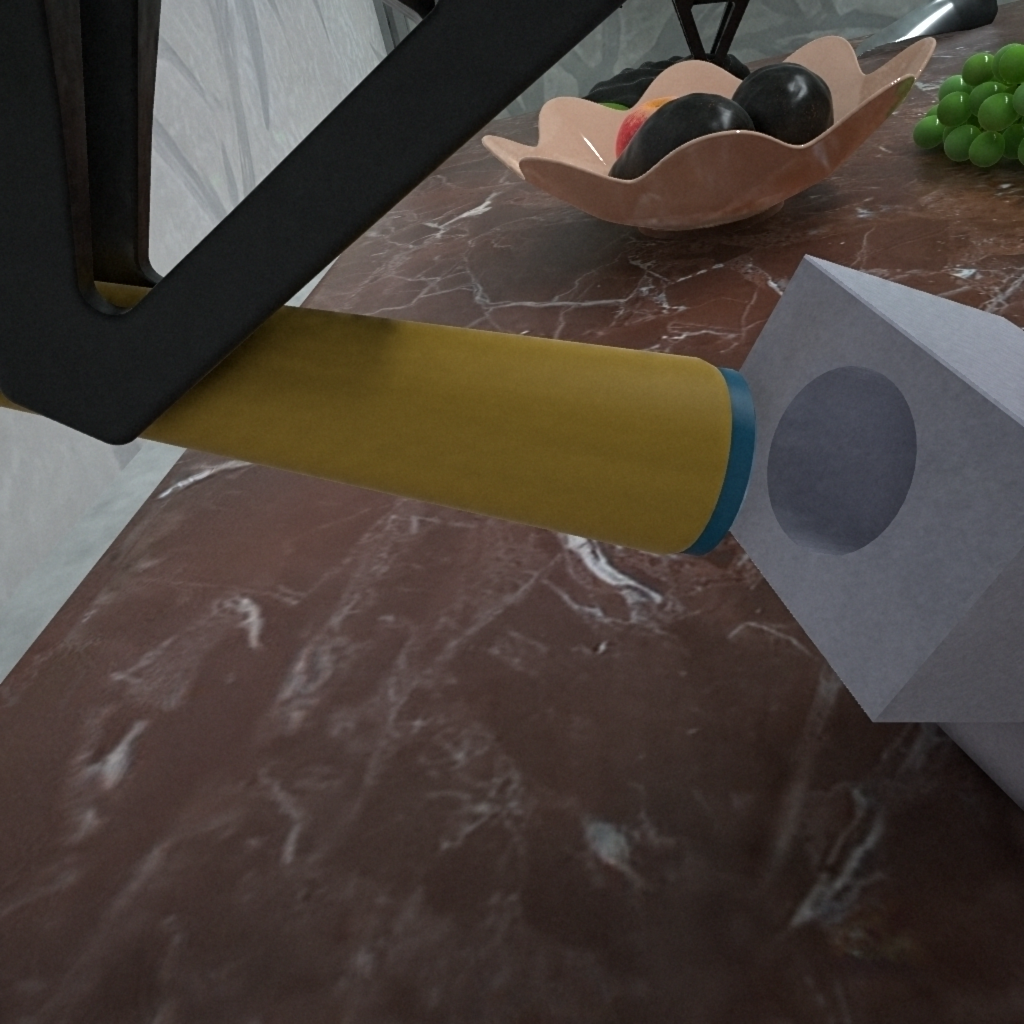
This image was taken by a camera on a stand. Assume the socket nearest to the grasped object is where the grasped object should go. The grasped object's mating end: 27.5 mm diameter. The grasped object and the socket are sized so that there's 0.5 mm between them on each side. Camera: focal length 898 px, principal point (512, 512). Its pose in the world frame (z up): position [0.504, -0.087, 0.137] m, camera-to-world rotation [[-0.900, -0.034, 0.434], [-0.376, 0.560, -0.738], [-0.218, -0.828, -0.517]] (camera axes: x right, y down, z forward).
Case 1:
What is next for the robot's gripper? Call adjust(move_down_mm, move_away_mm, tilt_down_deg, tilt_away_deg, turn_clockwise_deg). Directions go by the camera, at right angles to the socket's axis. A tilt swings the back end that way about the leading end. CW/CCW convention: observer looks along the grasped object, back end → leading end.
adjust(-3.4, -0.6, 0, -15, 0)

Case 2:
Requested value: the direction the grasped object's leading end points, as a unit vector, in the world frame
[-0.79, -0.43, -0.44]

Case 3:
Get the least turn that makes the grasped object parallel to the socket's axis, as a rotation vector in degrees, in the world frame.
[-3, -8, 13]

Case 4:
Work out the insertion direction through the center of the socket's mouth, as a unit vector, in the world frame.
[-0.61, -0.61, -0.51]

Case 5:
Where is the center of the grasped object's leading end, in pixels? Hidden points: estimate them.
(715, 463)

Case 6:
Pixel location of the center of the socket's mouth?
(834, 461)

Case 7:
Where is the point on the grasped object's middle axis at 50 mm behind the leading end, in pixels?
(358, 400)

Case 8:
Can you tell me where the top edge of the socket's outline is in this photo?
(855, 365)

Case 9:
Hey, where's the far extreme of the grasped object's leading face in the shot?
(681, 456)

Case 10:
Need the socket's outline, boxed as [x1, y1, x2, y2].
[767, 366, 916, 555]

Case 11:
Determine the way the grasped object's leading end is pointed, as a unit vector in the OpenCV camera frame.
[0.97, 0.15, 0.20]

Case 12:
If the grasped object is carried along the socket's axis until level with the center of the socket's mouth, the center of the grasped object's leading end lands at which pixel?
(827, 482)
